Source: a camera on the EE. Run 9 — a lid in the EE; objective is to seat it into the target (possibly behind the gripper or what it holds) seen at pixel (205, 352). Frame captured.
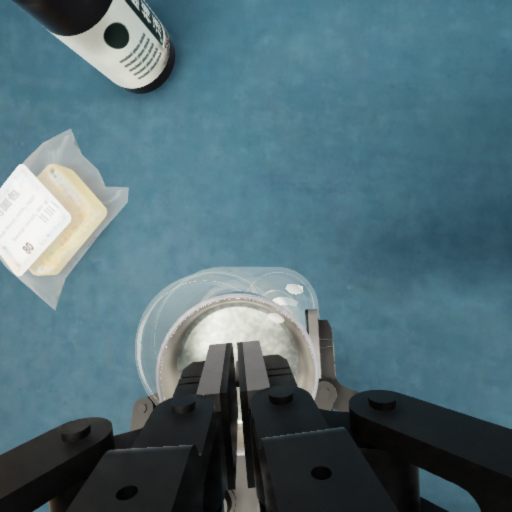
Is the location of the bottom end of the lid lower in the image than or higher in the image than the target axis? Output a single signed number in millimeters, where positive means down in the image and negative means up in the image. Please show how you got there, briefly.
Leading end at (238,355), target at (205,352)
Gap along the axis ≈ 8.2 mm
Pushed straight in, it lands at (243,350)
Its miss has a component of 3.0 px up in the image
Scale that way ≈ 2.58 px/mm
Offset = 3.0 / 2.58 = 1.2 mm
So: -1.2

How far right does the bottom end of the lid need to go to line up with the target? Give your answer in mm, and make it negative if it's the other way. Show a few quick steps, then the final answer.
Leading end at (238,355), target at (205,352)
Gap along the axis ≈ 8.2 mm
Pushed straight in, it lands at (243,350)
Its miss has a component of 38.8 px right
Scale that way ≈ 2.47 px/mm
Offset = 38.8 / 2.47 = 15.7 mm
So: -15.7

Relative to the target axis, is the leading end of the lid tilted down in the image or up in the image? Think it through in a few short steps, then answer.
Leading end at (238,355)
30 mm back along its center line: (237,384)
If it were straight, that would be at (212,379)
The difference has a component of 4.4 px down in the image
At about 3.46 px/mm, that's 4.4 / 3.46 = 1.3 mm
Its rear end leans asin(1.3 / 30) = 2° that way, so its leading end points up in the image
So: Up

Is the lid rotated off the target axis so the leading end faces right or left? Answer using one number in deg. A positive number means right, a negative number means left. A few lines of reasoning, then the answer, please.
Leading end at (238,355)
30 mm back along its center line: (237,384)
If it were straight, that would be at (212,379)
The difference has a component of 24.5 px right
At about 3.32 px/mm, that's 24.5 / 3.32 = 7.4 mm
Its rear end leans asin(7.4 / 30) = 14° that way, so its leading end points left
So: -14

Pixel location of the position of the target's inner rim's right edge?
(273,355)

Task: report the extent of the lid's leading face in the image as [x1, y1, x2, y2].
[173, 291, 302, 419]

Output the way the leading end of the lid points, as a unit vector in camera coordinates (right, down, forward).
[-0.03, -0.02, 1.00]
